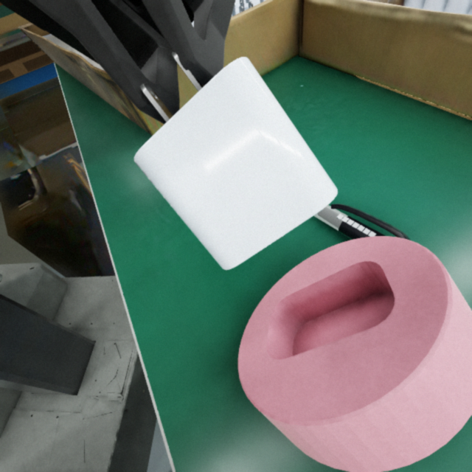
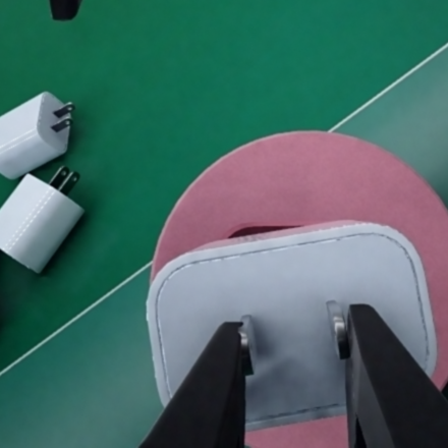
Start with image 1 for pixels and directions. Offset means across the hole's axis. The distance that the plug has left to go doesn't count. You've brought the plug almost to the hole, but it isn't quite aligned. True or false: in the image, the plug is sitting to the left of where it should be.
False
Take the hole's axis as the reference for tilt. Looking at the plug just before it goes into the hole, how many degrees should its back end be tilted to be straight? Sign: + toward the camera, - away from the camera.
+4°
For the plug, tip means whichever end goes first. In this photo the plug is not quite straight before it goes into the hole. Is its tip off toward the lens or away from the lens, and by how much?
Toward the lens, 4°
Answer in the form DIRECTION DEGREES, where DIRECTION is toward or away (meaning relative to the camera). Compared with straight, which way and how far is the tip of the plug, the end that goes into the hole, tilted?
toward 4
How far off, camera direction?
0.7 mm too close to the camera.
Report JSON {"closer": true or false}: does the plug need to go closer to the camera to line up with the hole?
{"closer": false}
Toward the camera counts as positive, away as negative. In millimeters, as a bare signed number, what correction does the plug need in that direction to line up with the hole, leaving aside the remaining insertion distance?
-0.7
